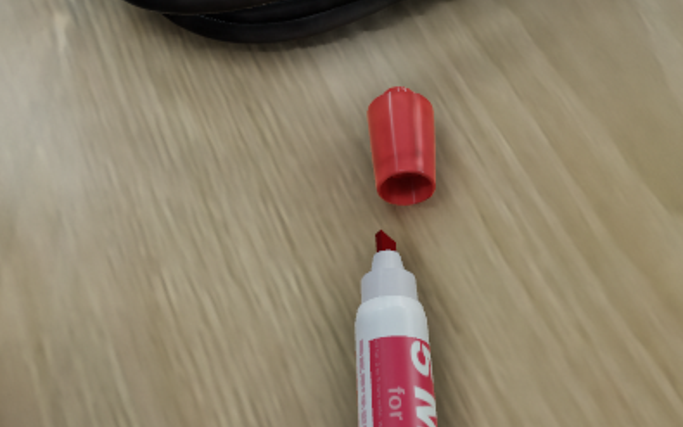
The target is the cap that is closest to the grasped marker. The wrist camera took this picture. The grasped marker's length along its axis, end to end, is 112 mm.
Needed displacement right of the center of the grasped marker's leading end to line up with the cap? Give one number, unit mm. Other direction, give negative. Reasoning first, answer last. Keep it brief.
Leading end at (382,233), cap at (406,189)
Gap along the axis ≈ 13.7 mm
Pushed straight in, it lands at (379,185)
Its miss has a component of 26.5 px left
Scale that way ≈ 4.01 px/mm
Offset = 26.5 / 4.01 = 6.6 mm
Final answer: 6.6
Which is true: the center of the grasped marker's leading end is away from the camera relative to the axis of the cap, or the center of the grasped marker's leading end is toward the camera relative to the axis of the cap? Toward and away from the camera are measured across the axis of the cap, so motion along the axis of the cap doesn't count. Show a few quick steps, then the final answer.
Leading end at (382,233), cap at (406,189)
Gap along the axis ≈ 13.7 mm
Pushed straight in, it lands at (379,185)
Its miss has a component of 4.9 px toward the camera
Scale that way ≈ 2.37 px/mm
Offset = 4.9 / 2.37 = 2.1 mm
Final answer: toward
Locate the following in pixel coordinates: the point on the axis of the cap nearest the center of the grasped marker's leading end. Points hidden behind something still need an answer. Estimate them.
(409,236)
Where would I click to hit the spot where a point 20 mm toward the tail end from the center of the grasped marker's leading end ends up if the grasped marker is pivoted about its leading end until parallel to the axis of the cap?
(387,307)
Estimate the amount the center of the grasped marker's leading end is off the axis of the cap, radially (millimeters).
6.9
